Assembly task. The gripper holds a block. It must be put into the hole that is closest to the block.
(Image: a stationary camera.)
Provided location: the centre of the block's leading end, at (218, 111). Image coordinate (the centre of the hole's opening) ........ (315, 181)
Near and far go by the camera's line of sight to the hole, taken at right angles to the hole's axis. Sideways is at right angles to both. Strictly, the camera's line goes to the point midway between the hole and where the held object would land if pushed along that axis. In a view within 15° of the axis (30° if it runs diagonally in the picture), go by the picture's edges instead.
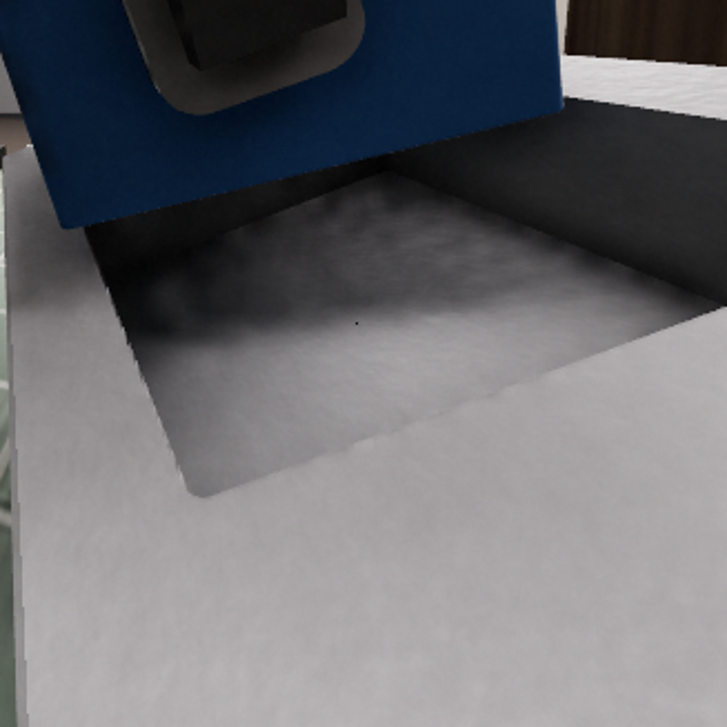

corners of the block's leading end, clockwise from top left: (64, 111), (309, 40), (571, 110), (60, 233)
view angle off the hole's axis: 61 degrees
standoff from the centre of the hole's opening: 3.7 mm
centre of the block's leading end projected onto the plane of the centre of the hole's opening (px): (223, 128)
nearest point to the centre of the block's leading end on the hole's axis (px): (308, 157)

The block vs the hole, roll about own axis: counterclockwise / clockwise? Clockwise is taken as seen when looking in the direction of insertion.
clockwise

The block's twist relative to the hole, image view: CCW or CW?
CW

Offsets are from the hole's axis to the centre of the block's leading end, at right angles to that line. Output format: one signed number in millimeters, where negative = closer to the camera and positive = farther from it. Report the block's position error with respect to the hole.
26.6

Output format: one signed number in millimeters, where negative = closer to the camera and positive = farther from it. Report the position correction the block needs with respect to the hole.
-26.6

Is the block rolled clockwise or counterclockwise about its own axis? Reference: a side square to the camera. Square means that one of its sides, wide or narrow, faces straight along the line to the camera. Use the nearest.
counterclockwise

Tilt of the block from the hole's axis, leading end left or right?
left

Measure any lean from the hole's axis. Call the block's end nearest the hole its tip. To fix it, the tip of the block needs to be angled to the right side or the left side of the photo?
It needs to be angled to the right side.
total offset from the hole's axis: 28.5 mm
